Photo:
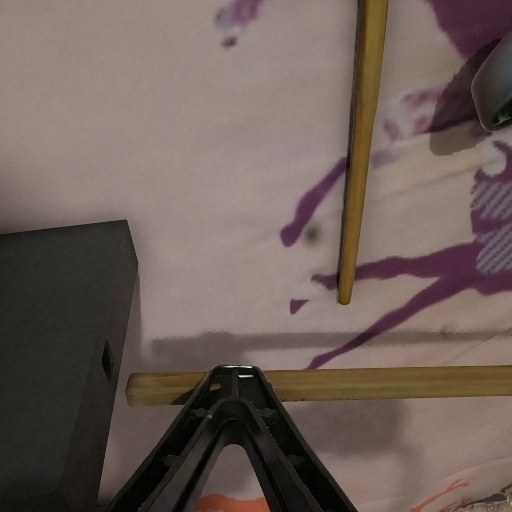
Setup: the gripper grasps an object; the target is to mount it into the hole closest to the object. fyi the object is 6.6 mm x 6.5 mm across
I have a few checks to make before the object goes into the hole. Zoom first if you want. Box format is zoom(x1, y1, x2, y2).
zoom(60, 310, 230, 480)
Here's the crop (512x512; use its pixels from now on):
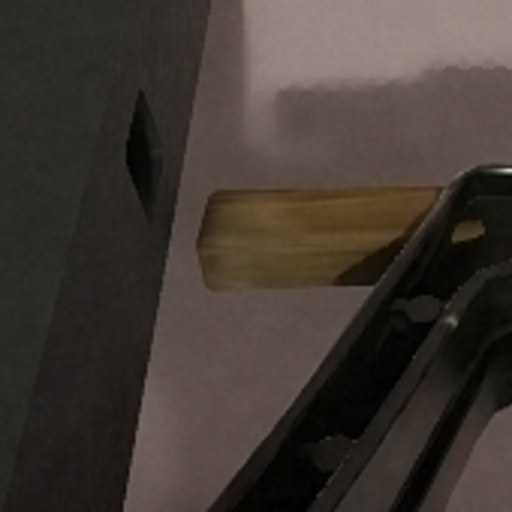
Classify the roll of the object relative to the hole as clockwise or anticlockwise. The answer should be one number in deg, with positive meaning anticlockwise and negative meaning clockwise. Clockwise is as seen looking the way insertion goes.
0
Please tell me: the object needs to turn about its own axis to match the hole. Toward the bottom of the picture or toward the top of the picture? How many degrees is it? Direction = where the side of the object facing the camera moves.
0°
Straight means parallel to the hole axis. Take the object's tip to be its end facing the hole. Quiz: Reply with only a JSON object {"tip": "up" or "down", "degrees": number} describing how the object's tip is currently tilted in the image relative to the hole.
{"tip": "up", "degrees": 7}
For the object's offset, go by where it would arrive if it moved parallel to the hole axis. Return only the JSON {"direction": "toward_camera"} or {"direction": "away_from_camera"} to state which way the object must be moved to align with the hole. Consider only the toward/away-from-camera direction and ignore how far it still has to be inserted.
{"direction": "toward_camera"}
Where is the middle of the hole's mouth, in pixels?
[145, 155]
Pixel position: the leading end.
[205, 240]
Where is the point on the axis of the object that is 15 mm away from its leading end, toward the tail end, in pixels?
[374, 236]
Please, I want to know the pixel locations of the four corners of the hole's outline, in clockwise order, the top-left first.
[140, 83], [165, 153], [150, 228], [123, 157]
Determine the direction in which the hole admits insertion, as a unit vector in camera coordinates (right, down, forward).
[-0.99, 0.13, -0.08]
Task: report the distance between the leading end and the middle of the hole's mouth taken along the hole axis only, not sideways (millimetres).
2.2 mm
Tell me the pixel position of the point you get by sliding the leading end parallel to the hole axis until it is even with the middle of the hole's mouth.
[180, 244]
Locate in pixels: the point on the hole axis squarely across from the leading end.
[171, 151]
